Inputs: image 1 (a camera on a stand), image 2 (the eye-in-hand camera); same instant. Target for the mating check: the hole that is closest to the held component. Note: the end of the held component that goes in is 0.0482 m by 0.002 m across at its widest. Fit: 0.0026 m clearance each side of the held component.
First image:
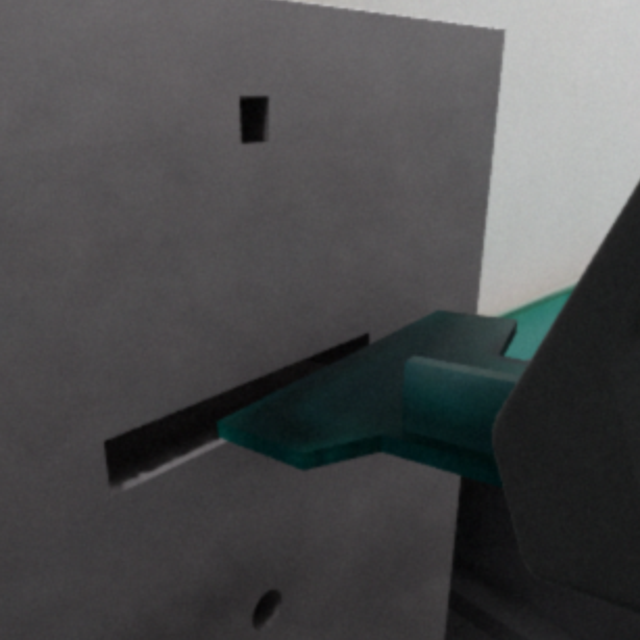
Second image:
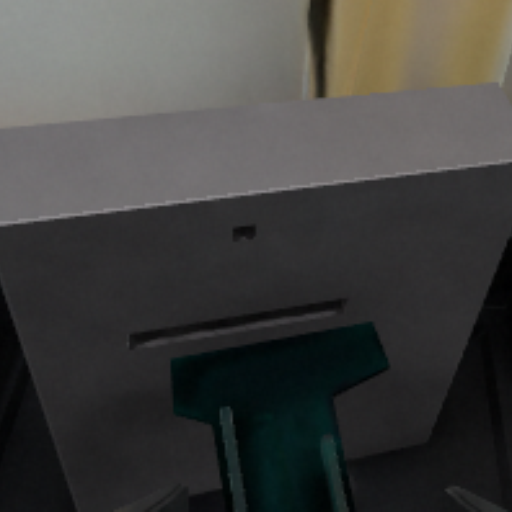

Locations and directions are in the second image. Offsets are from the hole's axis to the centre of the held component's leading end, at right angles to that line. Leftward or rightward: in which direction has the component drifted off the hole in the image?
Rightward
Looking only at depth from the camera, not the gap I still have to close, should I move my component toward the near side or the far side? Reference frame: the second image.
Toward the far side.
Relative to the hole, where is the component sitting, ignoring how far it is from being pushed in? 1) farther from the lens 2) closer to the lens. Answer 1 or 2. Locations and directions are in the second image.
2
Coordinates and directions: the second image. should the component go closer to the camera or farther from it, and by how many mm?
farther from the camera, 4.7 mm
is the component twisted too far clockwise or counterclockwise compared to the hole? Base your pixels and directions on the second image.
counterclockwise
